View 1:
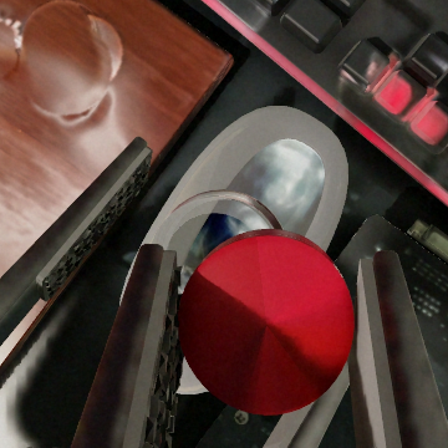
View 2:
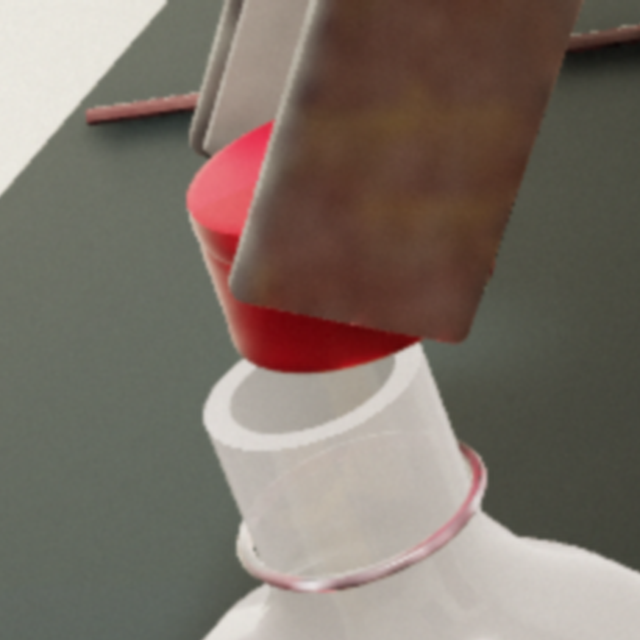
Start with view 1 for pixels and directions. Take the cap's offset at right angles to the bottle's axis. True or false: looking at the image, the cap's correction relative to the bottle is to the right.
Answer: False
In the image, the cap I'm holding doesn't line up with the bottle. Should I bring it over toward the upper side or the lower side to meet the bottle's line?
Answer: upper
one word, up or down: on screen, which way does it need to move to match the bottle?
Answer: up
